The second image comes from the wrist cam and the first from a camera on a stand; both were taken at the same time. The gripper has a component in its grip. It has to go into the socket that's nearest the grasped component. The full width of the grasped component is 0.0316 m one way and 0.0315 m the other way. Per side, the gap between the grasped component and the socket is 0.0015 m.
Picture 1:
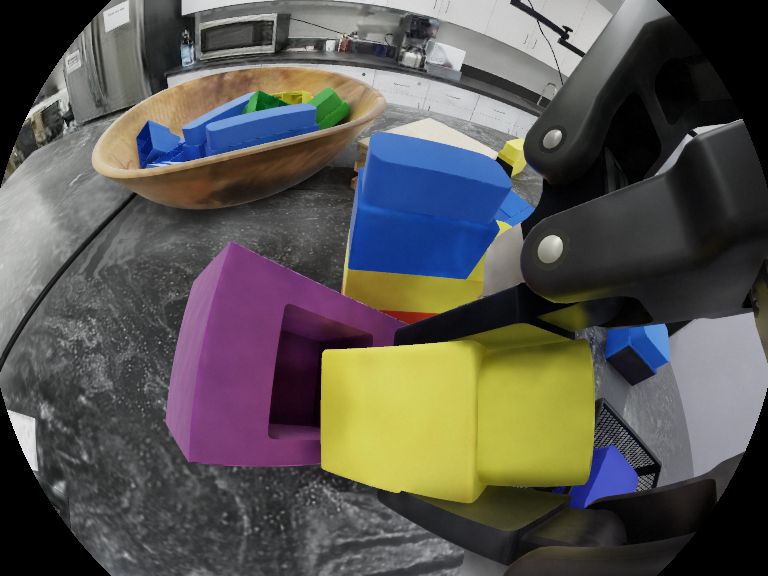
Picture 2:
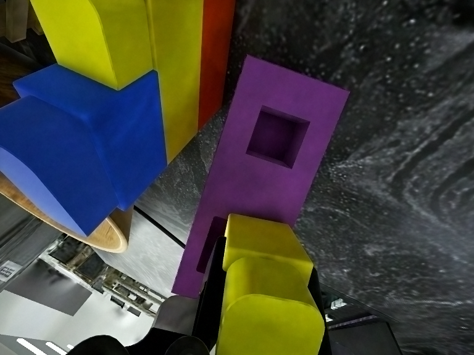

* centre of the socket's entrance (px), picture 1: [328, 379]
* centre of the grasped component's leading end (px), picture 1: [362, 407]
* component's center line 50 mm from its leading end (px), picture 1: [550, 411]
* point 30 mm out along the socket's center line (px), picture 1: [422, 379]
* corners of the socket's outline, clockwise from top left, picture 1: [285, 301], [373, 334], [366, 438], [267, 438]
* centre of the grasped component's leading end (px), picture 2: [253, 247]
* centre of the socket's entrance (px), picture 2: [234, 253]
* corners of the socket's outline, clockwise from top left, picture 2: [213, 215], [275, 235], [254, 289], [195, 270]
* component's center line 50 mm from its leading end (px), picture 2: [265, 321]
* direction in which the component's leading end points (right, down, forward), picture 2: [-0.01, -0.16, 0.99]
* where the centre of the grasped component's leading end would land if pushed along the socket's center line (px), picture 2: [252, 242]
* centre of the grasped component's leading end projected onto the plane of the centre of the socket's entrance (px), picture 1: [350, 406]

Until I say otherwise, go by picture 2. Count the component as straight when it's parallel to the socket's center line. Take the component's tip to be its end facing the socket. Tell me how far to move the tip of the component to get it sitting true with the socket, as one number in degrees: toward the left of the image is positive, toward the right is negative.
-2°

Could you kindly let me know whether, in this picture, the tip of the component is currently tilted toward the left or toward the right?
The tip is tilted toward the left.

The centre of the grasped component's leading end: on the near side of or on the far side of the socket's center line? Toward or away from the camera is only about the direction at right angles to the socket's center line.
near side

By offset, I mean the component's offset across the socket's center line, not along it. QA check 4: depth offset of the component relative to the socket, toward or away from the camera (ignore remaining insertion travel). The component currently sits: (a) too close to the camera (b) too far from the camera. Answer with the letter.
a

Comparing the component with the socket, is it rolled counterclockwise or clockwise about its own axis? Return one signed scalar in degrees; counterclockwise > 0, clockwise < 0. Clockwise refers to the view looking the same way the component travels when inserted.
7

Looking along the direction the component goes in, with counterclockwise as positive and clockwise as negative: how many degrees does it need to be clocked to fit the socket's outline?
-7°

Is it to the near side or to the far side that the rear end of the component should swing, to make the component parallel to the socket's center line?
far side

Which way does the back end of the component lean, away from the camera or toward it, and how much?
Toward the camera, 2 degrees.

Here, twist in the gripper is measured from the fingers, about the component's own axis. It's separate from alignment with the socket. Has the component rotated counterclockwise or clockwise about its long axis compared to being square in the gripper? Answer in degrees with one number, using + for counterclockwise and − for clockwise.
9

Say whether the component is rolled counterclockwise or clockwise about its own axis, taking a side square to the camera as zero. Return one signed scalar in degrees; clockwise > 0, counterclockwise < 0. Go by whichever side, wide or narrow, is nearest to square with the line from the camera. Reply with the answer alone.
22
